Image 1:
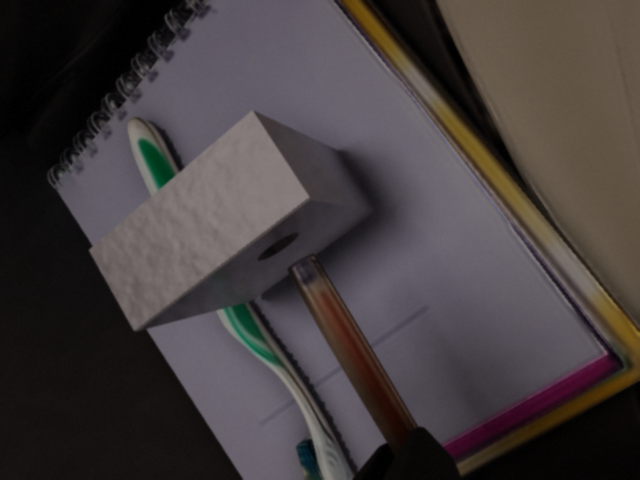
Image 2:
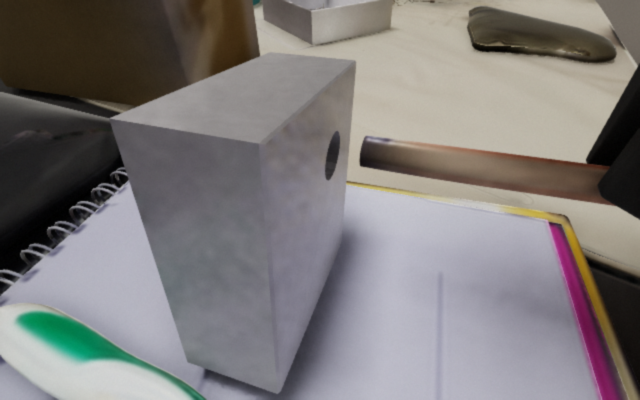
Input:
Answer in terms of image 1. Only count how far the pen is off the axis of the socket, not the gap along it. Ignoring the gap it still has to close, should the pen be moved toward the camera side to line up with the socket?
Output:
No
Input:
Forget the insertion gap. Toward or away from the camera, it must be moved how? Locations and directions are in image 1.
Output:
Away from the camera
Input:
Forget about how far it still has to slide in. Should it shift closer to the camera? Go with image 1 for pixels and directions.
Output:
No
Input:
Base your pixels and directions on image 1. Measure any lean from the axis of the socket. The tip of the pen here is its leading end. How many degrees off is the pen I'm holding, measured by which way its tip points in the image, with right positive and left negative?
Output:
2°
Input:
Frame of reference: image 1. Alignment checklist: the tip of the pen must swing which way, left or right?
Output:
left
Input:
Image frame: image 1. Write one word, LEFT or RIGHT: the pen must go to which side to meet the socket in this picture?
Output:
LEFT
